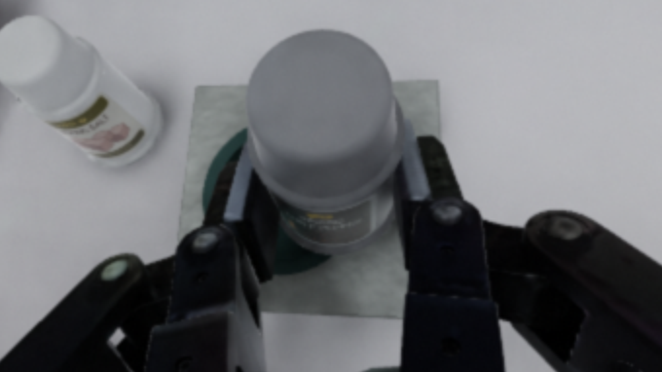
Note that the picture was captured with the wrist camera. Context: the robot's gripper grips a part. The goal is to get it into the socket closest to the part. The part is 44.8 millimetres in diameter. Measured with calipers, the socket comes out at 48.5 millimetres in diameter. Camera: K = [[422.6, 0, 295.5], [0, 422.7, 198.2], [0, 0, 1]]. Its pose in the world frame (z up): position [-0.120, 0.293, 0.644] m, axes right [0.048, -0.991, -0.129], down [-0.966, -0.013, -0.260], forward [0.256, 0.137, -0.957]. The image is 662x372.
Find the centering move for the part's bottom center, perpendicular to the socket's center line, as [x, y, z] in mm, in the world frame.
[0.1, 19.6, 0.0]

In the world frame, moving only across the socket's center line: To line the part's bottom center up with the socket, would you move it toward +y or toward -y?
+y

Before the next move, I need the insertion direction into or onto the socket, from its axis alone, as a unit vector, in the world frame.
[0.00, 0.00, -1.00]

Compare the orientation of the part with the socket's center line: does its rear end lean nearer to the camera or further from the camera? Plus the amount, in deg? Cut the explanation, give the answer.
1° further

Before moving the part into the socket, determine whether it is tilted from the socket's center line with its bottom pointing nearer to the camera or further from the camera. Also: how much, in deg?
1° nearer

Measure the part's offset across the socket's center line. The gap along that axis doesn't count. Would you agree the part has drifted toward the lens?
Yes

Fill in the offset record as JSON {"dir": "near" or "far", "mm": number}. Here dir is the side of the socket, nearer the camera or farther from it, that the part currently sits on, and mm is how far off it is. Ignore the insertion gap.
{"dir": "near", "mm": 7}

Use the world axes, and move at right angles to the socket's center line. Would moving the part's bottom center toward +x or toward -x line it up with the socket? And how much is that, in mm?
0 mm
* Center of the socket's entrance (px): [280, 192]
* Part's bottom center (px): [334, 191]
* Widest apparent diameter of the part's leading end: 128 px
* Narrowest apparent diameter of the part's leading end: 122 px
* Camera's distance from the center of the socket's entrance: 15.3 cm
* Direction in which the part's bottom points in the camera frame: [0.14, 0.28, 0.95]
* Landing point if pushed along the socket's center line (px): [335, 193]
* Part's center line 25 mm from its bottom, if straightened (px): [331, 168]
